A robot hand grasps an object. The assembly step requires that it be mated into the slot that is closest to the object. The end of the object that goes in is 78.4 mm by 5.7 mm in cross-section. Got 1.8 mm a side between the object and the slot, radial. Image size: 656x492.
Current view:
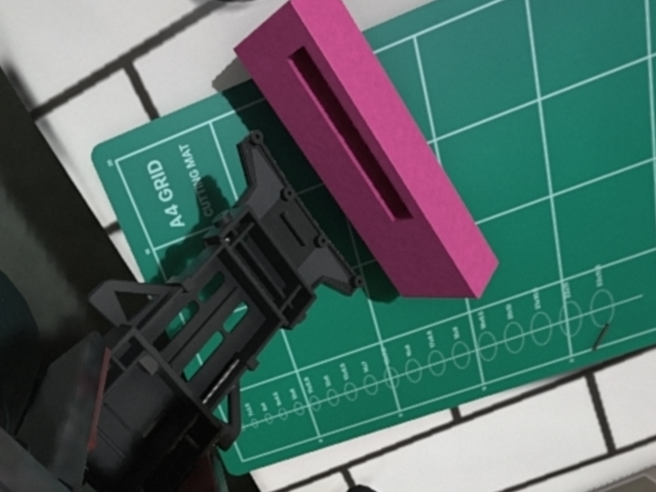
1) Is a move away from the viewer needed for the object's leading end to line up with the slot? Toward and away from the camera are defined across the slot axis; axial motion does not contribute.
No

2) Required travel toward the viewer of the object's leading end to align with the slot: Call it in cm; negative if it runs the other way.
+1.41

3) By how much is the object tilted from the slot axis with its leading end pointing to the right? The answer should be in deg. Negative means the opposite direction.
+1
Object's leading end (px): [309, 209]
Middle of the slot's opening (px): [352, 140]
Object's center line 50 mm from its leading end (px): [233, 296]
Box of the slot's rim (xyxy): [285, 45, 414, 222]
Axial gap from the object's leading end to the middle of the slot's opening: 2.75 cm
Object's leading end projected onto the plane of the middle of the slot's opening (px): [343, 168]
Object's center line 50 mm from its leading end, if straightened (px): [236, 297]
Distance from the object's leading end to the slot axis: 1.48 cm
